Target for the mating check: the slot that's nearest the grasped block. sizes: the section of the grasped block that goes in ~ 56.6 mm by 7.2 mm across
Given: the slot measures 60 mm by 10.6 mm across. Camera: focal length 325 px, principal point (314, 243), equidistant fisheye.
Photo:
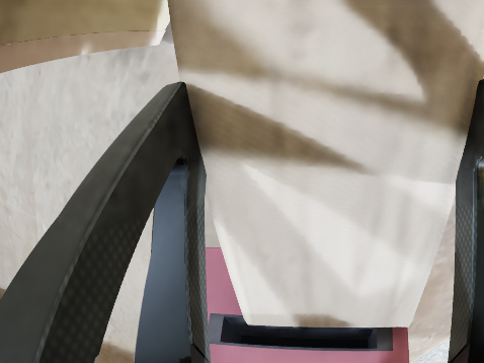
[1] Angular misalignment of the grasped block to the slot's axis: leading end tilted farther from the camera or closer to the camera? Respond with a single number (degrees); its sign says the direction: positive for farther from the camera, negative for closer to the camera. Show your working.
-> Leading end at (328, 319)
50 mm back along its center line: (331, 198)
If it were straight, that would be at (328, 246)
The difference has a component of 51.6 px farther from the camera
At about 3.79 px/mm, that's 51.6 / 3.79 = 13.6 mm
Its rear end leans asin(13.6 / 50) = 16° that way, so its leading end points closer to the camera
So: -16

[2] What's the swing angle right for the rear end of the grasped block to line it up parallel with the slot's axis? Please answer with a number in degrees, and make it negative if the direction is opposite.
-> -4

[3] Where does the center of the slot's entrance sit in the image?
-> (297, 333)

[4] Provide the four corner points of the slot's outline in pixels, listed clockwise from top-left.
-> (223, 316), (376, 321), (377, 348), (219, 342)

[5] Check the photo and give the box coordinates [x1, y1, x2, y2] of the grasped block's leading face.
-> [247, 308, 409, 327]

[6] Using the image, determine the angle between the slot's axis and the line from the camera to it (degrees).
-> 16 degrees

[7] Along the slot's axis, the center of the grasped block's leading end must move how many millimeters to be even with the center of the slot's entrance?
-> 12.1 mm

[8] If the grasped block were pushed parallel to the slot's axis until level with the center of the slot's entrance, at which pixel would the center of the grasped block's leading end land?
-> (328, 328)

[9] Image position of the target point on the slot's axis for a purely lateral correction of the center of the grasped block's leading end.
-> (294, 324)

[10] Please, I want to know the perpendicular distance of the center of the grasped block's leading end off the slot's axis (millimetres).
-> 11.9 mm
